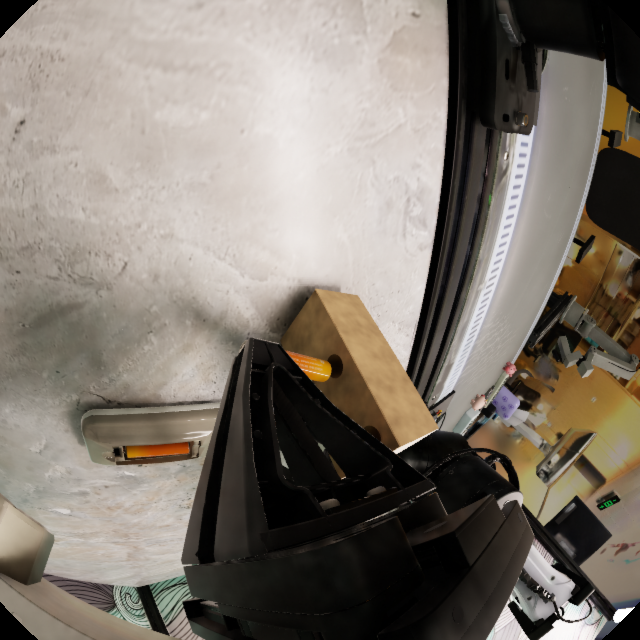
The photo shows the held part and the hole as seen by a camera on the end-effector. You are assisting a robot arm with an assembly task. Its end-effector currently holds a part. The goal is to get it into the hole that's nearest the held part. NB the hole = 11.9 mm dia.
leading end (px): (324, 371)
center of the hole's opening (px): (334, 366)
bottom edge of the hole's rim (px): (335, 378)
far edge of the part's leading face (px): (317, 371)
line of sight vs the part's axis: 49°
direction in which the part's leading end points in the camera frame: [0.74, 0.27, 0.61]
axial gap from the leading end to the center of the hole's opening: 6.0 mm
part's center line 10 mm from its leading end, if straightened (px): (308, 372)
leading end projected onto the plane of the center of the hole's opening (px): (334, 370)
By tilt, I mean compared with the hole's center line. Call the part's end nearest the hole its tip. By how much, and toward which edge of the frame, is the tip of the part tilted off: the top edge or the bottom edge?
12° toward the bottom edge
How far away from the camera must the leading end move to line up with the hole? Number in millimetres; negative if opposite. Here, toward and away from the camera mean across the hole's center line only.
-0.5
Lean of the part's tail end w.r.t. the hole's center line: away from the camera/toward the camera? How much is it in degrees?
toward, 2°
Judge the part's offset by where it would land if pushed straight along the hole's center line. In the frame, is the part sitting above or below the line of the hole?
Below
